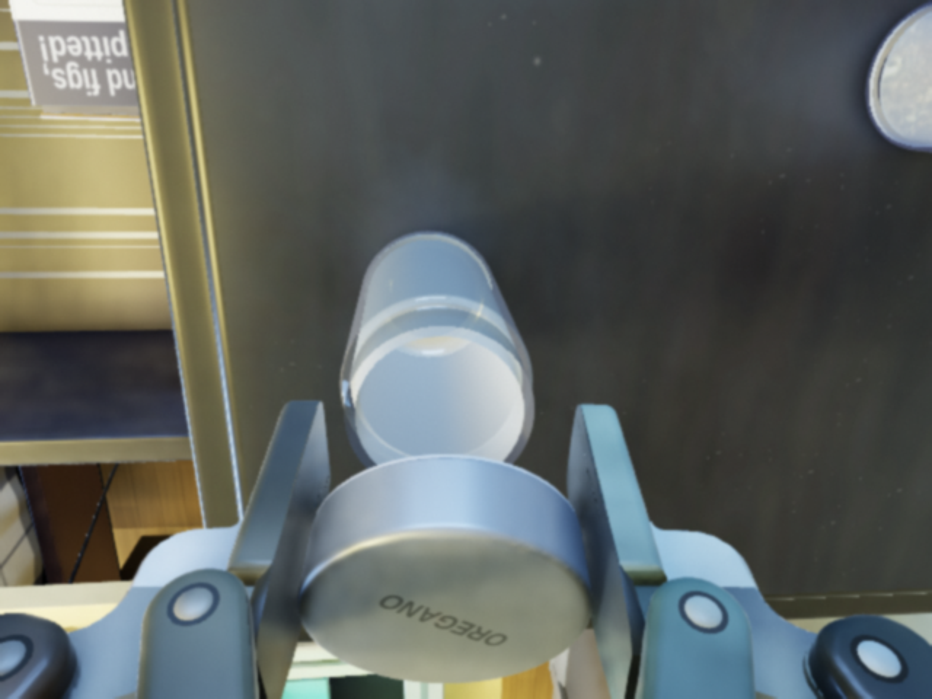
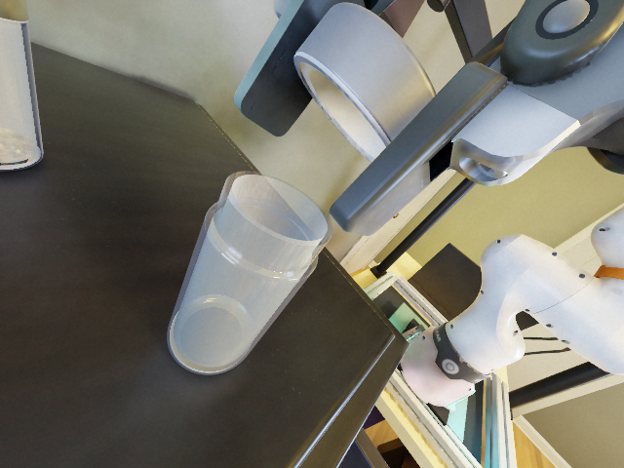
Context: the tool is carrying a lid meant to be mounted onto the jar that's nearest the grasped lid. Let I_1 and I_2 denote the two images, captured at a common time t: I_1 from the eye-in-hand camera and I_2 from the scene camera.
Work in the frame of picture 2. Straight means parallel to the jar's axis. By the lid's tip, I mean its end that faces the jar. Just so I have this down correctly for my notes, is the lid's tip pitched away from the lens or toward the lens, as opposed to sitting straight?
Toward

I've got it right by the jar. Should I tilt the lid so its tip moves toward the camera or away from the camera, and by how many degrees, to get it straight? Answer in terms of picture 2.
Tip away from the camera, 13°

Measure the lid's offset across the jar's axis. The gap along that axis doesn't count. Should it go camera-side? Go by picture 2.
Yes.
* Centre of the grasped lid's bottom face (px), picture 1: [446, 542]
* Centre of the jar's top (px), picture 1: [437, 391]
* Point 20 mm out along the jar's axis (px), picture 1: [441, 434]
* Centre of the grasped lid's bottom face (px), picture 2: [347, 124]
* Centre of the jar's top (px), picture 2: [270, 230]
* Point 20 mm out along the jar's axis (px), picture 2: [294, 185]
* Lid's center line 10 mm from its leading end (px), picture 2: [373, 97]
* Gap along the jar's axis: 43.1 mm
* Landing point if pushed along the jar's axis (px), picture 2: [285, 228]
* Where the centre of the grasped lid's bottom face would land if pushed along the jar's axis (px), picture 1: [437, 422]
